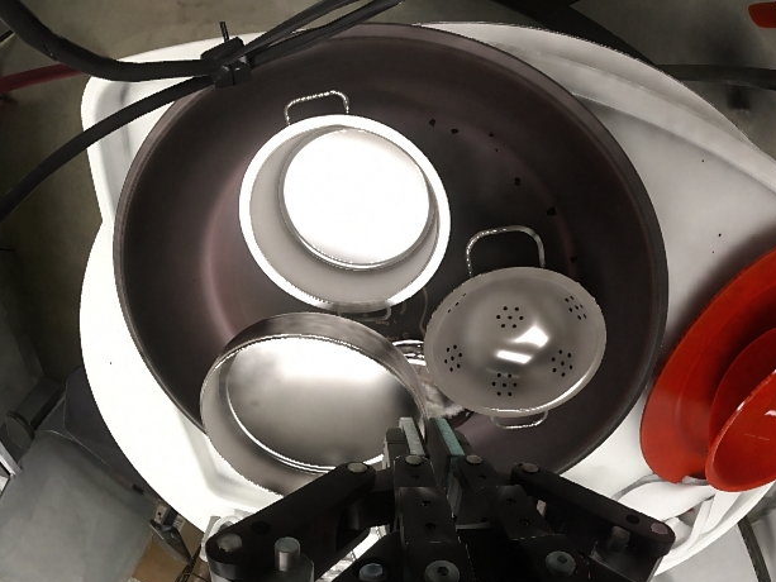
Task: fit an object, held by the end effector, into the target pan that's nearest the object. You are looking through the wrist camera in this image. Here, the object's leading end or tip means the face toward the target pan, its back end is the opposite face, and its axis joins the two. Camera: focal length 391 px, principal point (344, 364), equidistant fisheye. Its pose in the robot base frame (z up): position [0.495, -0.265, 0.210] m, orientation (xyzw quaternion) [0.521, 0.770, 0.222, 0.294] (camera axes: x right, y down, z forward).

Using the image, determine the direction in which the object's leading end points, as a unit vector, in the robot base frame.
[0.15, -0.07, -0.99]
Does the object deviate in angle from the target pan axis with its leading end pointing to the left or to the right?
left
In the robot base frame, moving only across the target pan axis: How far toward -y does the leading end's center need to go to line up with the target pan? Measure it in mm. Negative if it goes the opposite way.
-15.7
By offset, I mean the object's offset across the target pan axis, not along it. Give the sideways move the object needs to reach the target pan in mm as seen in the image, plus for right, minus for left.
+15.9 mm
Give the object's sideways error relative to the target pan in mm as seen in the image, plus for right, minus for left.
-15.9 mm
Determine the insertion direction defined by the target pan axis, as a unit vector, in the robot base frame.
[0.00, 0.00, -1.00]
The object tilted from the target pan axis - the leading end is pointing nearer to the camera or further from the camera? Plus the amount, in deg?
8 deg further
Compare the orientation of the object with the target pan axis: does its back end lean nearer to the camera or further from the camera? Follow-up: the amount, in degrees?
8 deg nearer
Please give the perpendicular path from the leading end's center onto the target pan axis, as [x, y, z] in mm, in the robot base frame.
[-3.7, 15.7, 0.0]
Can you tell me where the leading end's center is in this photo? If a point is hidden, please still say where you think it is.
(317, 404)
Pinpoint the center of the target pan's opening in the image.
(365, 362)
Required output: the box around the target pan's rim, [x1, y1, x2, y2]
[121, 36, 658, 507]
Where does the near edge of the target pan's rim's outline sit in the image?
(474, 54)
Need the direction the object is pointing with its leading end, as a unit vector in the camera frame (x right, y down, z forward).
[0.11, -0.56, 0.82]
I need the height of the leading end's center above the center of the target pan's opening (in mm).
34.1
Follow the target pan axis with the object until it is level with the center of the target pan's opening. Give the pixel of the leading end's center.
(335, 356)
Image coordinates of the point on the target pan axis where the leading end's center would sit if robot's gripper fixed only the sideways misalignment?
(351, 411)
